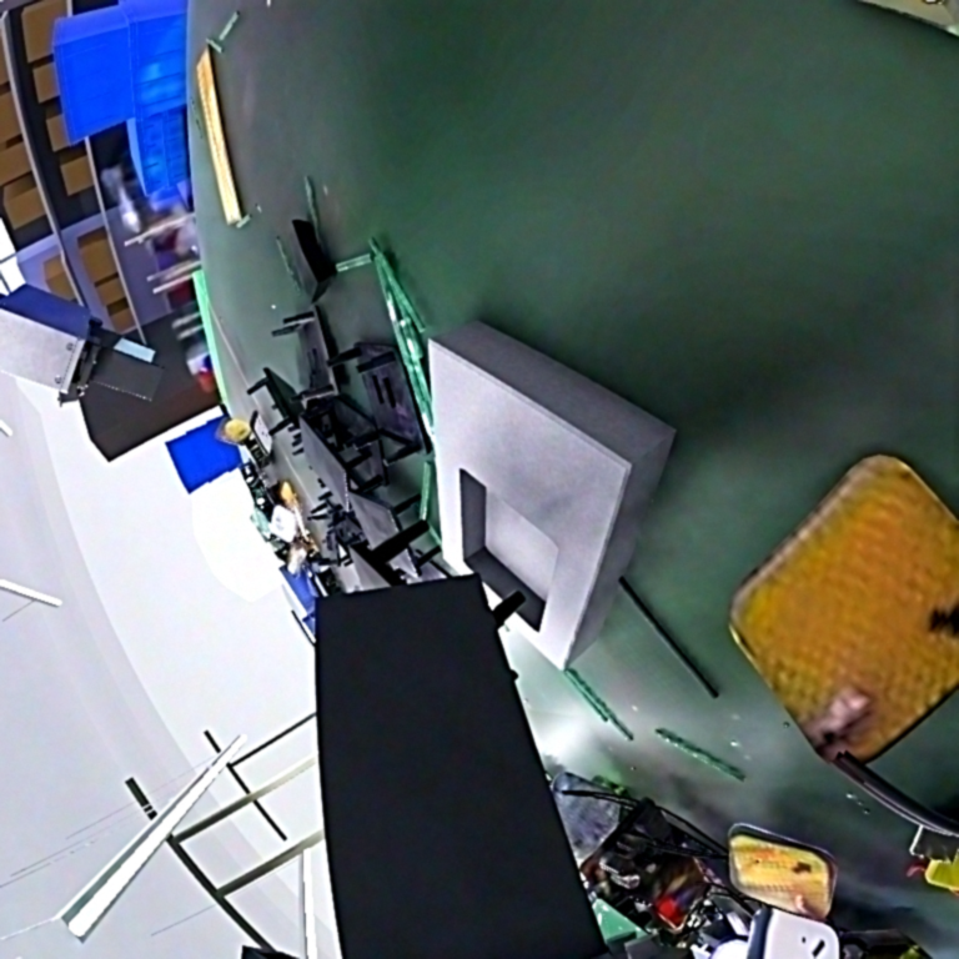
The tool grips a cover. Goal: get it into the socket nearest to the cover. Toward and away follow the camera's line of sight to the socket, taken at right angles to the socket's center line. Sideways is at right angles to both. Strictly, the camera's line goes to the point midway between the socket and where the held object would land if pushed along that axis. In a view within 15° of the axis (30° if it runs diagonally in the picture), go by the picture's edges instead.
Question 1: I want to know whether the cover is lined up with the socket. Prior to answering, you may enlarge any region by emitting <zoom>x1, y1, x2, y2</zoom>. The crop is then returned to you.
<zoom>360, 390, 770, 800</zoom>
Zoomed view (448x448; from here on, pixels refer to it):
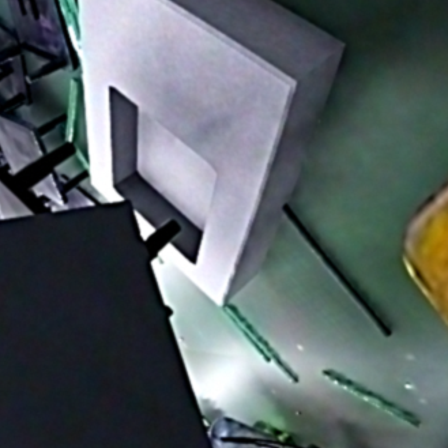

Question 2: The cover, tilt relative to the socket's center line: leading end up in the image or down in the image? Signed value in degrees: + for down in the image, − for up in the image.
-4

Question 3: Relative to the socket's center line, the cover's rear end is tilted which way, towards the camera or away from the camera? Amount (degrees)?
2 degrees towards

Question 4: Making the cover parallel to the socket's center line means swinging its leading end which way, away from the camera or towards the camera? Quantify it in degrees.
2 degrees towards

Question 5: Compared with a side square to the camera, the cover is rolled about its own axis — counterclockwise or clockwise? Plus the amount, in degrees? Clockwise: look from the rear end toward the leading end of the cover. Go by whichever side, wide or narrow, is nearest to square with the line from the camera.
26 degrees counterclockwise

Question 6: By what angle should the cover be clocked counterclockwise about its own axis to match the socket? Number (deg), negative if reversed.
-3

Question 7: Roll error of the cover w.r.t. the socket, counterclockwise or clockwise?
Counterclockwise

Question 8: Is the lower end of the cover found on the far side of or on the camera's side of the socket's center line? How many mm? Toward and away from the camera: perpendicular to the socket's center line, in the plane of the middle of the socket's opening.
19.2 mm to the camera's side
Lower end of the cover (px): x=123, y=234
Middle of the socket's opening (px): x=155, y=181
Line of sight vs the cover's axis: 69 degrees
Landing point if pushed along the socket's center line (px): x=197, y=180
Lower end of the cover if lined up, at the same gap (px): x=88, y=228
